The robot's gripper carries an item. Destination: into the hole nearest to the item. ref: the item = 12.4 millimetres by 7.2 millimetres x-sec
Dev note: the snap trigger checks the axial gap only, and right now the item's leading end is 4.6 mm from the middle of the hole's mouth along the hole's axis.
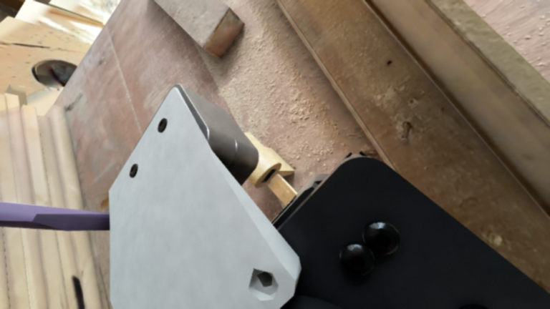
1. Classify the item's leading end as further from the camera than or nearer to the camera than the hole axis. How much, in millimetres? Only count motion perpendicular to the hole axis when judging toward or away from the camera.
Hard to tell from this view: somewhere between 9 mm nearer and 3 mm further. A closer look or another angle would help.

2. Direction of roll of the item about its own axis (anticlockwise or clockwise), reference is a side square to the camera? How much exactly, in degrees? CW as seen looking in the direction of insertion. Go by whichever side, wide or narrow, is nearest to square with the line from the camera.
Can't tell exactly from this view: somewhere between 11.0° clockwise and 19.0° anticlockwise. I'd look again from closer, or from another side.

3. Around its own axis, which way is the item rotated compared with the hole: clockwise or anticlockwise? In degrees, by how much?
Can't tell exactly from this view: somewhere between 19.0° clockwise and 11.0° anticlockwise. I'd look again from closer, or from another side.
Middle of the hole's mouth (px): (268, 175)
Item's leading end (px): (272, 179)
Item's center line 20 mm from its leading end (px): (290, 197)
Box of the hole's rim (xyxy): [260, 169, 276, 182]
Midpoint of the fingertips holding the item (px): (324, 229)
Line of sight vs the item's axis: 74.9°
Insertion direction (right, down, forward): [-0.68, -0.66, 0.34]
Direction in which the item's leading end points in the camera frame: [-0.67, -0.66, 0.34]
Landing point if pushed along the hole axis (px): (268, 175)
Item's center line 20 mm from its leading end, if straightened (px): (290, 197)
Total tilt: 0.3°
